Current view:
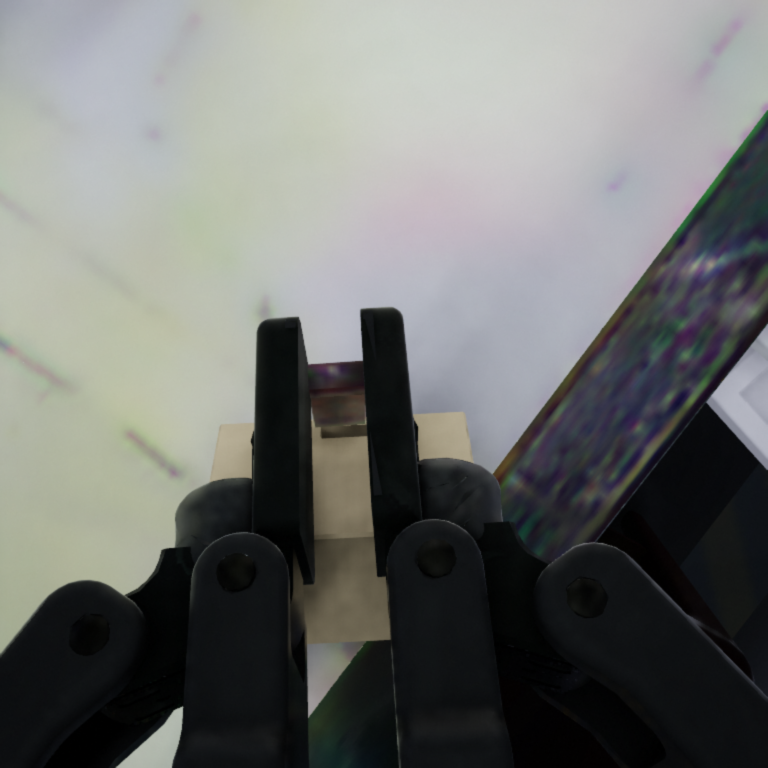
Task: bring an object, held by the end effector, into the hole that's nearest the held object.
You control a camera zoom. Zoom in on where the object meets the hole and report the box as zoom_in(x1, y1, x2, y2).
zoom_in(200, 290, 400, 490)
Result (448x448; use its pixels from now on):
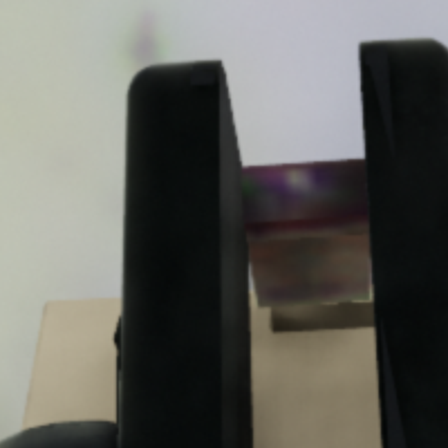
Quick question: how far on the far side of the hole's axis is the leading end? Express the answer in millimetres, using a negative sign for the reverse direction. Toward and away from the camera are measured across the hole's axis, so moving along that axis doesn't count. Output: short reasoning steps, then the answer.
Leading end at (313, 295), hole at (334, 316)
Gap along the axis ≈ 4.5 mm
Pushed straight in, it lands at (317, 334)
Its miss has a component of 15.9 px closer to the camera
Scale that way ≈ 7.48 px/mm
Offset = 15.9 / 7.48 = 2.1 mm
Answer: -2.1
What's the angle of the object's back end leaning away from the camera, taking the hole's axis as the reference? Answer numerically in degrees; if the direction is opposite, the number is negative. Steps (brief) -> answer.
If it were straight, the object would be seen about 50° from end-on
It's seen about 25° from end-on
Its back end leans 50 - 25 = 25° closer to the camera, so its leading end points farther from the camera
Answer: -25
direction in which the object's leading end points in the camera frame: [-0.01, 0.47, 0.88]
